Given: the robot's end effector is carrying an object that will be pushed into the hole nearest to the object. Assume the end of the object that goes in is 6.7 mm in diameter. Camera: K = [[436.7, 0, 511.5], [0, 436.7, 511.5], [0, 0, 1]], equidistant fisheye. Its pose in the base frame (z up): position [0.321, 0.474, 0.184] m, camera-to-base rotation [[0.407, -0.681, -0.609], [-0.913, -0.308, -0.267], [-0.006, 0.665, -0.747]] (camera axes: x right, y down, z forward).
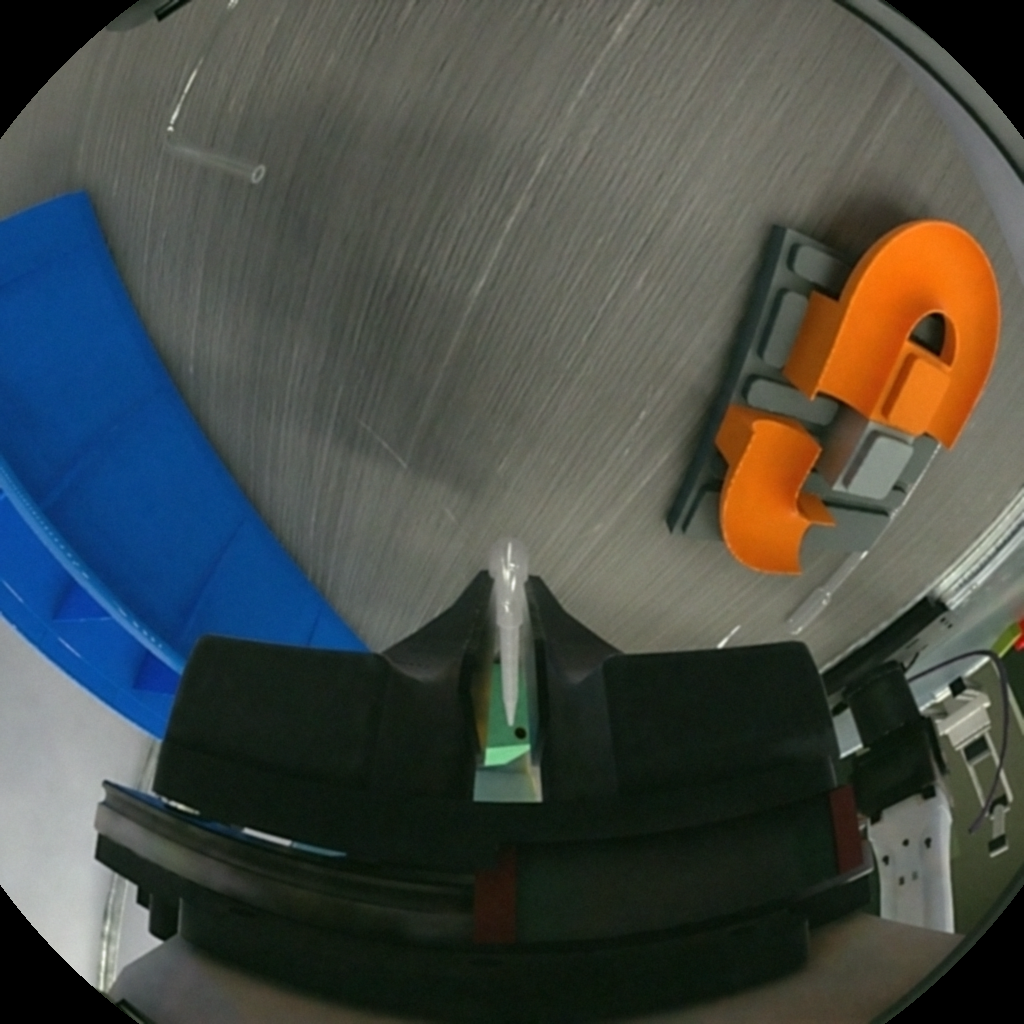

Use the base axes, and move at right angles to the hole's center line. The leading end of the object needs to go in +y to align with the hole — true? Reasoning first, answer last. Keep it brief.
Move down in the image ≈ 8.1 mm, along [0.00, -0.66, 0.75]
Move away from the camera ≈ 2.8 mm, along [0.00, -0.75, -0.66]
y: 8.1 × -0.66 + 2.8 × -0.75 = -7.4 mm
Answer: no
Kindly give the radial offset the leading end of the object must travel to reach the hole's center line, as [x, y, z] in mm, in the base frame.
[0.0, -7.4, 4.3]
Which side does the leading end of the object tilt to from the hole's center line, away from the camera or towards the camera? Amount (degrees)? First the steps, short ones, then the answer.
Leading end at (510, 723)
50 mm back along its center line: (510, 690)
If it were straight, that would be at (551, 691)
The difference has a component of 26.7 px towards the camera
At about 1.66 px/mm, that's 26.7 / 1.66 = 16.1 mm
Its back end leans asin(16.1 / 50) = 19° that way, so its leading end points away from the camera
Answer: away, 19°
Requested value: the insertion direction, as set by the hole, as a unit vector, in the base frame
[-1.00, 0.00, 0.00]
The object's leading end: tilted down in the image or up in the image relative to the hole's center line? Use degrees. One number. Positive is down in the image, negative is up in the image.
15
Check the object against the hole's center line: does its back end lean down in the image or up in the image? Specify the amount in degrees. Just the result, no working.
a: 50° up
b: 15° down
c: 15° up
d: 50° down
c
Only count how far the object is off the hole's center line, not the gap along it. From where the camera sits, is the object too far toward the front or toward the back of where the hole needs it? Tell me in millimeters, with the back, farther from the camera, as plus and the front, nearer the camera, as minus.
-2.8 mm
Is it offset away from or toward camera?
Toward
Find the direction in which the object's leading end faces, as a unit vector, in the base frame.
[-0.91, -0.41, -0.02]
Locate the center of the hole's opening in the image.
(520, 733)
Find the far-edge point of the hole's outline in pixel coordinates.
(524, 730)
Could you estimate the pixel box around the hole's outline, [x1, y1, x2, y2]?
[514, 727, 526, 739]
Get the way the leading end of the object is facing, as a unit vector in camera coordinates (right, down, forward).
[0.00, 0.73, 0.68]
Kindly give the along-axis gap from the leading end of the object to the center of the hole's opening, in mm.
2.4 mm
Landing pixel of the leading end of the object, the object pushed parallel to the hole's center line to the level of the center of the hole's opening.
(509, 724)
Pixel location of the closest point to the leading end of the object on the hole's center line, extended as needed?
(522, 732)
